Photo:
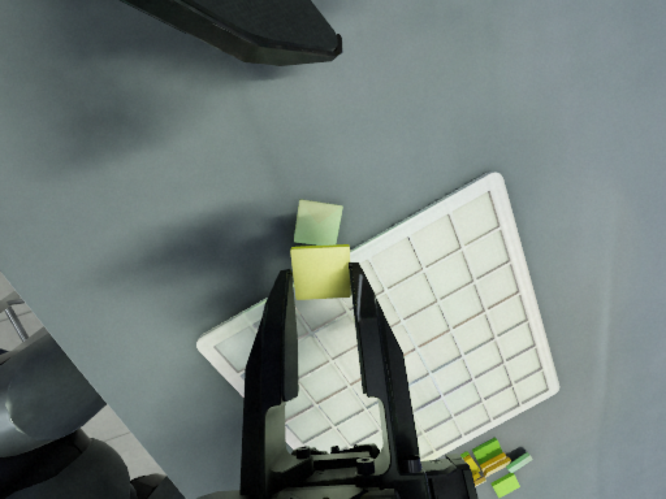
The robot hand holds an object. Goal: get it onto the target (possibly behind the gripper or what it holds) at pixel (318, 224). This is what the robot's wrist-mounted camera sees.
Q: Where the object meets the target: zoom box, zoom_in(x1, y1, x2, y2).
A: zoom_in(240, 180, 400, 340)
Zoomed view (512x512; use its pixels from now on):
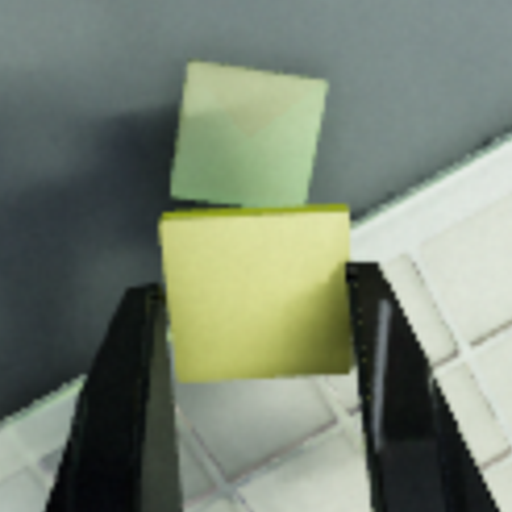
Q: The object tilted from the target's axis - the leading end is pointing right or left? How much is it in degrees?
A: Hard to tell from this view: probably between 6° left and 22° right. I'd look again from closer, or from another side.
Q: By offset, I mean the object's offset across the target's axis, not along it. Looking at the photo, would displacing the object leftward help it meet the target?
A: No
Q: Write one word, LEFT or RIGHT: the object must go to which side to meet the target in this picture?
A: RIGHT
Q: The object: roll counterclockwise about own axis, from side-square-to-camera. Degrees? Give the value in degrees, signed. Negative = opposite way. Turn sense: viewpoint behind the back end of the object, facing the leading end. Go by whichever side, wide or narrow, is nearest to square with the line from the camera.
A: 5
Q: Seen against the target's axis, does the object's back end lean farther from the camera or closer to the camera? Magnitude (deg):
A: Can't tell exactly from this view: somewhere between 22° closer and 6° farther. A closer look or another angle would help.
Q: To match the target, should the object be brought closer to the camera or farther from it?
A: Closer
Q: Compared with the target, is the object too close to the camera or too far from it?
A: Too far
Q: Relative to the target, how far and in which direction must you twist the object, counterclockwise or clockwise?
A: Twist it 13° clockwise.
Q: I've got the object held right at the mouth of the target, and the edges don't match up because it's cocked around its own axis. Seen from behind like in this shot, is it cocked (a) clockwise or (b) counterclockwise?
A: b
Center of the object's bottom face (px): [260, 290]
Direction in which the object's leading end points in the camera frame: [-0.02, -0.38, 0.92]
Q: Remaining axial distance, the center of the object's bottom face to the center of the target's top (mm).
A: Unclear from nearly end-on: about 41 to 59 mm. A side view would help.
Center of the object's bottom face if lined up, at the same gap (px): [279, 209]
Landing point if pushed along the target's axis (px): [234, 203]
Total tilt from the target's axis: 9°
